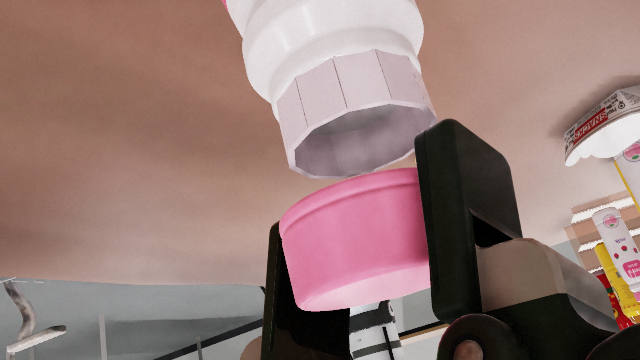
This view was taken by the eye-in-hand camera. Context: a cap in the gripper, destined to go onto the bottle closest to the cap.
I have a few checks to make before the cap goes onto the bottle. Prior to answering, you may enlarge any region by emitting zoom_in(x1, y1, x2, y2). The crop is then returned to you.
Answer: zoom_in(210, 40, 490, 320)
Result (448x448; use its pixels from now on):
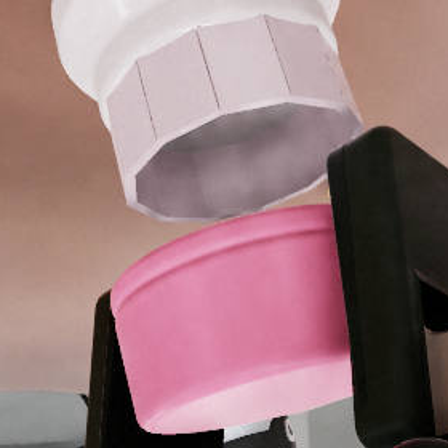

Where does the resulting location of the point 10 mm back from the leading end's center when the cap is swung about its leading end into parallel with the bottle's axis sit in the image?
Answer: (266, 331)

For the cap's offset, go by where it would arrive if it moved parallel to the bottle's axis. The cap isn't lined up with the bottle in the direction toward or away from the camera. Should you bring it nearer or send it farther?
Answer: Nearer

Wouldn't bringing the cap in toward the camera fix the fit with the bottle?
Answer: Yes

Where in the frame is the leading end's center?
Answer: (247, 264)

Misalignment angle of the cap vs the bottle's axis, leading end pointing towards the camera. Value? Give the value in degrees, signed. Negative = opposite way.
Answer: 1

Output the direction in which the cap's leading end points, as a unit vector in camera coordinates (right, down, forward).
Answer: [-0.22, -0.90, 0.38]

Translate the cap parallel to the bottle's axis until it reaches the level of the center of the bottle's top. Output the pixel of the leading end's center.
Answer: (227, 194)

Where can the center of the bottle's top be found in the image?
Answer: (243, 167)

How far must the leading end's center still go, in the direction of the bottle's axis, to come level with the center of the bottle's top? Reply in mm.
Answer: 11.2 mm

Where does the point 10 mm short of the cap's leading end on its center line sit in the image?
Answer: (266, 332)

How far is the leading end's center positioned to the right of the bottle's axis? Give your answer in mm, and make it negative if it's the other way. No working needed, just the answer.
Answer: -3.3

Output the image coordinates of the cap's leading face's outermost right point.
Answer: (385, 225)
